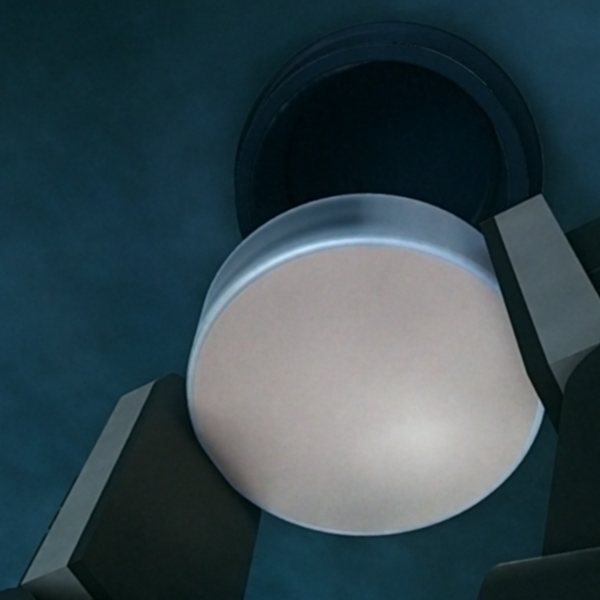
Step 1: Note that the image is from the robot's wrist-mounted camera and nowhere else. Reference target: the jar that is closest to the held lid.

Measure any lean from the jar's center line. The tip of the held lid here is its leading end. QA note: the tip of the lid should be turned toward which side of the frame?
Right
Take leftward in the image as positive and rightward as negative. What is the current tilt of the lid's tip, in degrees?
7°
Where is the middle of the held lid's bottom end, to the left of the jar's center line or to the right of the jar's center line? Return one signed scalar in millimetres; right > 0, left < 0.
0
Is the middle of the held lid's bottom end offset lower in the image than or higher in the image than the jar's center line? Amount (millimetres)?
lower, 17 mm
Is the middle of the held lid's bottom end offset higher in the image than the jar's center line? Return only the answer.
no
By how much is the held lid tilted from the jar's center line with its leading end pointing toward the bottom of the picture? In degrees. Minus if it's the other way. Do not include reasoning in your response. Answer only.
-12
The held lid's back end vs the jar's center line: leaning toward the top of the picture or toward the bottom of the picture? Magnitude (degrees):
down, 12°
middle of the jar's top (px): [376, 198]
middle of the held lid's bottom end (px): [361, 348]
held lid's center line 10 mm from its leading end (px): [363, 393]
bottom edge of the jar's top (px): [370, 338]
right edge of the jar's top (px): [528, 202]
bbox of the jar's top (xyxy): [234, 43, 527, 337]
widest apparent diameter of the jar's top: 299 px
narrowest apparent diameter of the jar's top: 287 px
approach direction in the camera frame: [0.20, -0.33, 0.92]
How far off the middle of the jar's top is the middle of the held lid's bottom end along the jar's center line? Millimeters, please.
Hard to tell when looking along the axis: probably 2 to 15 mm. A side view would help.
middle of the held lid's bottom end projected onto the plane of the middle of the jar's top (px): [366, 332]
